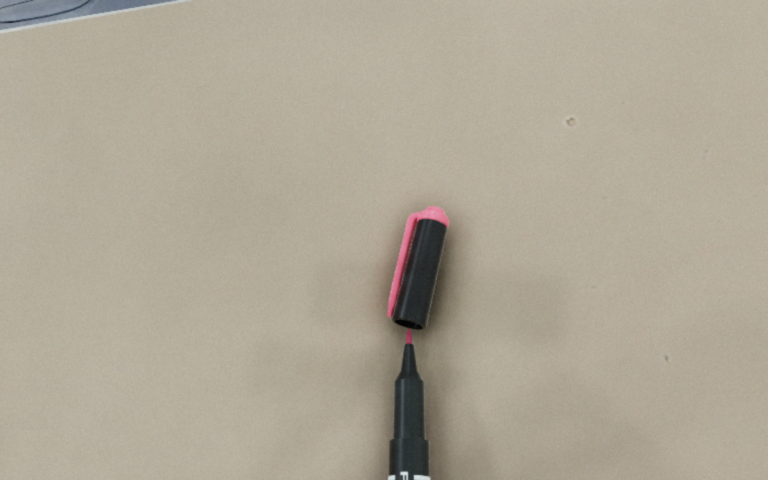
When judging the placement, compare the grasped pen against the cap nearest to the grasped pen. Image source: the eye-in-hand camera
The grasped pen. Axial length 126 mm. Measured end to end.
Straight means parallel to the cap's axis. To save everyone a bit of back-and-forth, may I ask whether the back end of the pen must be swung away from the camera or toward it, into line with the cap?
Away
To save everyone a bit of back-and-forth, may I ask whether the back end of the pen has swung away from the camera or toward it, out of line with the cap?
Toward
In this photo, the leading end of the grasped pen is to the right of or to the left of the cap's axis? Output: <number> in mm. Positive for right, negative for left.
0.4
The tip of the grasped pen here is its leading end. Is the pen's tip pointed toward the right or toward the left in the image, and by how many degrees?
Toward the left, 13°
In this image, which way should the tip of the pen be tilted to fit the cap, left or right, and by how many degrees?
Right, 13 degrees
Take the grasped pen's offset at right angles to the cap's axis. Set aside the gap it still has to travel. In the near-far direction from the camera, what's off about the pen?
It's too near the camera.
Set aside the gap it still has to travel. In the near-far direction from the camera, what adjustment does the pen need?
Move it farther from the camera.
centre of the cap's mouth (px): (408, 324)
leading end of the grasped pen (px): (409, 328)
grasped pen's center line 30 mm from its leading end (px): (409, 436)
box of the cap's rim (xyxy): [394, 319, 422, 329]
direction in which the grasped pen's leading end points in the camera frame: [0.03, -0.85, 0.52]
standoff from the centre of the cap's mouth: 1.7 mm
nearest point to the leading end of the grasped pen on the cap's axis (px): (407, 329)
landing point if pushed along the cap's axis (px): (410, 323)
